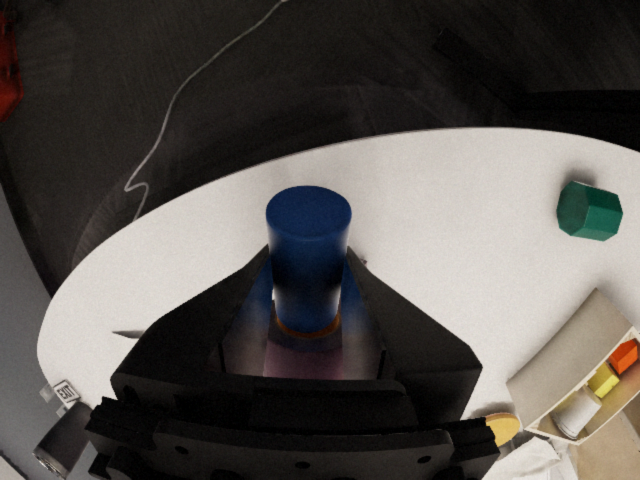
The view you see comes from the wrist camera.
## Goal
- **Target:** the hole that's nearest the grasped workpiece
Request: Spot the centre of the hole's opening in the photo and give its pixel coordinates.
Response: [308, 318]
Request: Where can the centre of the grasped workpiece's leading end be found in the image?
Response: [306, 307]
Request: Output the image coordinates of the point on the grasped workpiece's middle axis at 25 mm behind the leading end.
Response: [307, 275]
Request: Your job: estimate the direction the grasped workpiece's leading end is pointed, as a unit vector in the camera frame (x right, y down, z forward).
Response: [-0.05, 0.71, 0.70]
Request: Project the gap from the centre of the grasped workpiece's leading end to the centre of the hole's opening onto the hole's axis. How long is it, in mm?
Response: 8.3 mm
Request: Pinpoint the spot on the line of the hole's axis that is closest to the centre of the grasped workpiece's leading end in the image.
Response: [309, 304]
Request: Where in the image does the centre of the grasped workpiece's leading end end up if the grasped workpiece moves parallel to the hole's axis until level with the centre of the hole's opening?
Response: [306, 320]
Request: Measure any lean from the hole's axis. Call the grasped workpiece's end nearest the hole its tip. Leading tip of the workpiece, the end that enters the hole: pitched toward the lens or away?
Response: Away
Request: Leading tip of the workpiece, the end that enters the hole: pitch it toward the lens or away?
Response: Toward the lens
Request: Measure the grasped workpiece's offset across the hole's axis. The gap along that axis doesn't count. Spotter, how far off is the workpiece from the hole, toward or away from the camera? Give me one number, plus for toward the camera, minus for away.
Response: +2.4 mm
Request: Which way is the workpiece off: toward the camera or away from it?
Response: Toward the camera, 2.4 mm.
